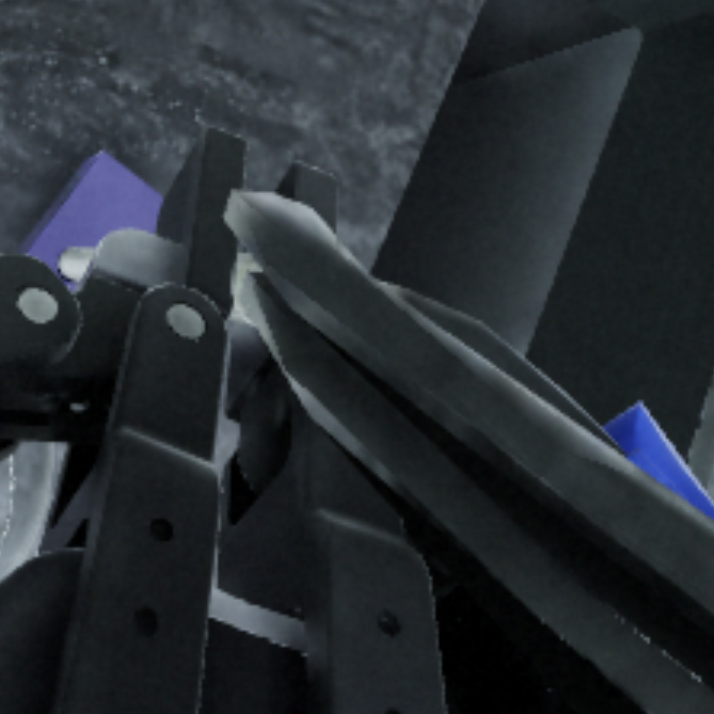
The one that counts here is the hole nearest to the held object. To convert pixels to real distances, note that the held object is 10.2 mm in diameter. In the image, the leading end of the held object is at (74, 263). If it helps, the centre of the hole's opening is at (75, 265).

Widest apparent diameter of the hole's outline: 38 px
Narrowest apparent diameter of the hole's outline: 36 px
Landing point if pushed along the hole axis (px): (74, 263)
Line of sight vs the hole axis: 8.2°

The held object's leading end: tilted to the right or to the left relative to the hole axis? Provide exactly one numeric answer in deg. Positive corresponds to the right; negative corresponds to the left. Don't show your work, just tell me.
1.0

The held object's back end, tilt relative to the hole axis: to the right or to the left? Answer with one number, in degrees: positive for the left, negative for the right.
1.0
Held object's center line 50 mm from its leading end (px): (96, 266)

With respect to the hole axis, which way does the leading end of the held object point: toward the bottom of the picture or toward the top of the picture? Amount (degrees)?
Up, 1.1°
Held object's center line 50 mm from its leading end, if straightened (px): (99, 263)
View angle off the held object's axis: 7.2°

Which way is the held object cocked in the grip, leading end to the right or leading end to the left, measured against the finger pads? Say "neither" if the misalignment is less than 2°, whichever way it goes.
neither

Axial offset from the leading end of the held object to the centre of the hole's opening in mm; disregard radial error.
Can't tell exactly when looking along the axis: roughly 0 to 22 mm. A look from the side would help.

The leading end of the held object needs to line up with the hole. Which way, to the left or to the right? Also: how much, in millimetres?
0 mm
